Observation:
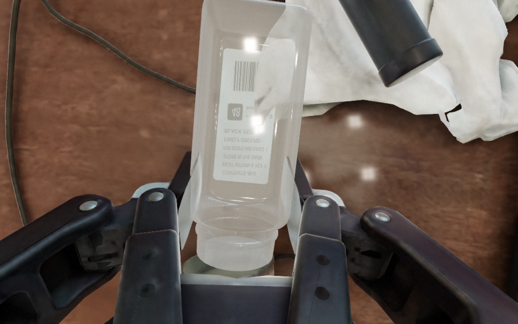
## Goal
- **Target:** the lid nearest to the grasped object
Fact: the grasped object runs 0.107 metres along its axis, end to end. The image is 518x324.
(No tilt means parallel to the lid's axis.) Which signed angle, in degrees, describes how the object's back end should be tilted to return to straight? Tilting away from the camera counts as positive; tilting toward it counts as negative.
+7.3°
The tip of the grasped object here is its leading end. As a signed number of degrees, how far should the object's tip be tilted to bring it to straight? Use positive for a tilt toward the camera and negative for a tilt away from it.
+7.3°
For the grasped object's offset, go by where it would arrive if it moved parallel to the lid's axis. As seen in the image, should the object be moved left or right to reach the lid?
Left
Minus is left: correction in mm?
-4 mm
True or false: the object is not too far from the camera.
True
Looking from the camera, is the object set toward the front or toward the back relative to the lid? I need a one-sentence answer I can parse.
It is set toward the front.
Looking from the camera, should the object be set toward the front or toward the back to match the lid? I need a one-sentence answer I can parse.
It should be set toward the back.
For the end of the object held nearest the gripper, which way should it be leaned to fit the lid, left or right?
left
